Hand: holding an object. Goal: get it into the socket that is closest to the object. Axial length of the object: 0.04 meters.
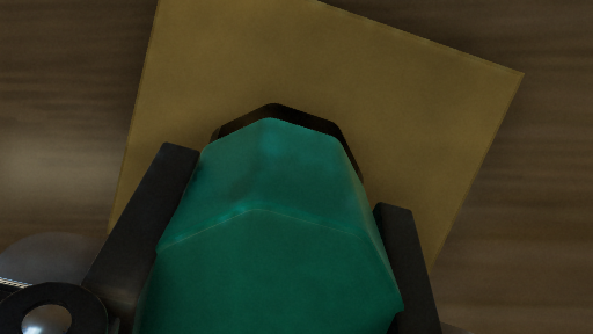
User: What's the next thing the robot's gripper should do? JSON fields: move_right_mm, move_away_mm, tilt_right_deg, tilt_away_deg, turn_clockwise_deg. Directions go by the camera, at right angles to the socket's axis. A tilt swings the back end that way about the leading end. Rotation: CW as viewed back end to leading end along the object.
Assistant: {"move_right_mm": -0.2, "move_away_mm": -0.5, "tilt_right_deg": -4, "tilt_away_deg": -5, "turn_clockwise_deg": 0}
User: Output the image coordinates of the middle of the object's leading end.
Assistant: [276, 199]
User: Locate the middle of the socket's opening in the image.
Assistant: [279, 184]
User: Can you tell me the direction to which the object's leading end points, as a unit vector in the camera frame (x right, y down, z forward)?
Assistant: [-0.01, -0.40, 0.92]
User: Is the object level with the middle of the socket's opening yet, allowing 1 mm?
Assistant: No
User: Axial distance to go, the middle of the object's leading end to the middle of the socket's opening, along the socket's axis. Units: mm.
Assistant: 9.0 mm
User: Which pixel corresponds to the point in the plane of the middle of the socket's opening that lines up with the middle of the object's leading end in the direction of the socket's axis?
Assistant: [279, 186]
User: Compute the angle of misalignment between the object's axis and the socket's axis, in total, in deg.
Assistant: 7.0
